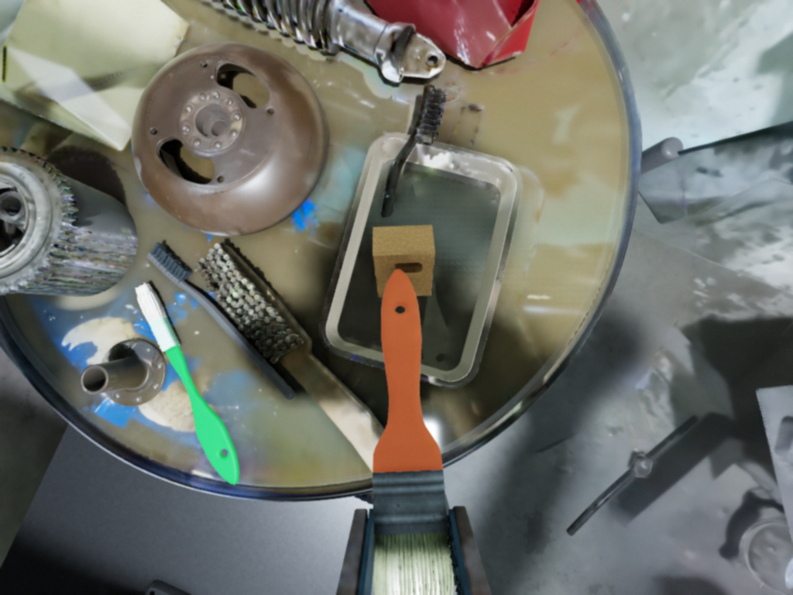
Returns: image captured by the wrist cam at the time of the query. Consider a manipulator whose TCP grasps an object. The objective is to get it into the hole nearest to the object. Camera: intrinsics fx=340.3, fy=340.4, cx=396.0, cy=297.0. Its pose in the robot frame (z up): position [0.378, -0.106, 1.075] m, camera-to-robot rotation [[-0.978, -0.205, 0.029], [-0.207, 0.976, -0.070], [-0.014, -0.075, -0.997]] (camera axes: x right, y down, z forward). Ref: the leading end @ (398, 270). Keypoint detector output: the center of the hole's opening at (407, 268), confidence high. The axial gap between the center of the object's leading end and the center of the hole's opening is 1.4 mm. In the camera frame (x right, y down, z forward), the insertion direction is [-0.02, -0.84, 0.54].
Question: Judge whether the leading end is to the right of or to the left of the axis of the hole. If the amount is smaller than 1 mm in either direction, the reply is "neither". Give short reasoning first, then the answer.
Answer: Leading end at (398, 270), hole at (407, 268)
Gap along the axis ≈ 1.4 mm
Pushed straight in, it lands at (398, 268)
Its miss has a component of 9.8 px to the left
Scale that way ≈ 1.6 px/mm
Offset = 9.8 / 1.6 = 6.1 mm
=> left

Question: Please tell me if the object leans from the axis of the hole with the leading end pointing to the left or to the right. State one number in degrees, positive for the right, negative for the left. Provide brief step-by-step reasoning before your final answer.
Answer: Leading end at (398, 270)
50 mm back along its center line: (402, 349)
If it were straight, that would be at (400, 343)
The difference has a component of 0.9 px to the right
At about 1.8 px/mm, that's 0.9 / 1.8 = 0.5 mm
Its back end leans asin(0.5 / 50) = 1° that way, so its leading end points to the left
=> -1

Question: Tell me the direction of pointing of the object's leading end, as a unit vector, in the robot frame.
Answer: [0.24, -0.92, -0.30]

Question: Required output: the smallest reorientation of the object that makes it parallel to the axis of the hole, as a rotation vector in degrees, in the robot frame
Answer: [11, 3, -1]

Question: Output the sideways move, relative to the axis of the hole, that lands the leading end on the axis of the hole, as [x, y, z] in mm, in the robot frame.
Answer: [-5.9, -1.6, 0.3]

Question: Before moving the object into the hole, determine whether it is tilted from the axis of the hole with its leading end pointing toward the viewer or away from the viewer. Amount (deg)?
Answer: toward, 11°

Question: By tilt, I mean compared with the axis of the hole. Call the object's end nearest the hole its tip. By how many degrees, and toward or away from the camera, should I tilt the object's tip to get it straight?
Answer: 11 degrees, away from the camera.

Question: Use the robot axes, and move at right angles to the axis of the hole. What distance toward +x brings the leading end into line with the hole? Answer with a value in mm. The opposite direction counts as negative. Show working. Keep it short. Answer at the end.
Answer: Move to the right ≈ 6.1 mm, along [-0.97, -0.25, 0.01]
Move away from the viewer ≈ -0.3 mm, along [-0.13, 0.46, -0.88]
x: 6.1 × -0.97 + -0.3 × -0.13 = -5.9 mm
=> -5.9
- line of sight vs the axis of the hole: 52°
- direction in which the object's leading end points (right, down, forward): [-0.04, -0.93, 0.37]
